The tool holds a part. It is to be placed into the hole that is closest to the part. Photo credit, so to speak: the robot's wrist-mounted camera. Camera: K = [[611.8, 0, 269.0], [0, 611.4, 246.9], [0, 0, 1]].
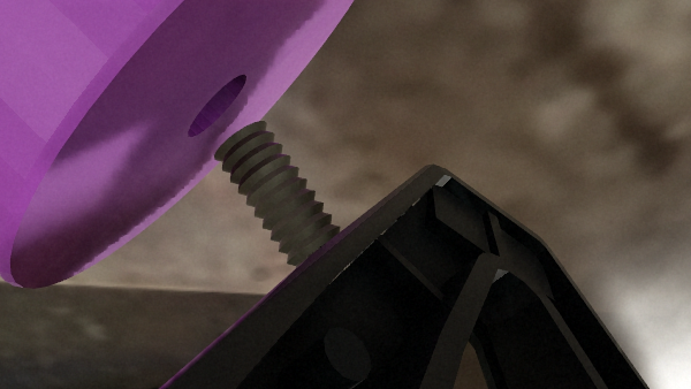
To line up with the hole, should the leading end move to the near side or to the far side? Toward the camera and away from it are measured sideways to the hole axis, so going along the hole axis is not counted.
Near side
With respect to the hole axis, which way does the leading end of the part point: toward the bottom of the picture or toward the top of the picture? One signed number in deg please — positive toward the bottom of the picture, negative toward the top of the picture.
-10
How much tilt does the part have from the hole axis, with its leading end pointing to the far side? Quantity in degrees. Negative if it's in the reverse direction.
9
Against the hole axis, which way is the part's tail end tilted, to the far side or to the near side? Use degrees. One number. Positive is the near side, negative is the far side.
9
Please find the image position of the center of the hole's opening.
[217, 106]
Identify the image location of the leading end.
[235, 134]
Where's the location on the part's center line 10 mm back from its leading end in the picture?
[297, 222]
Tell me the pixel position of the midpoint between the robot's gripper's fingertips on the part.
[415, 296]
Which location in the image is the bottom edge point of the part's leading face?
[210, 153]
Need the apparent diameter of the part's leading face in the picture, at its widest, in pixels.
64 px
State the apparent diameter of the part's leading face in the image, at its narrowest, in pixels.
20 px
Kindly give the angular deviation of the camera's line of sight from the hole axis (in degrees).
77 degrees
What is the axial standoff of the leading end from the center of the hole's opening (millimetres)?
1.5 mm
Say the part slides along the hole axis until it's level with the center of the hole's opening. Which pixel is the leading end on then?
[224, 123]
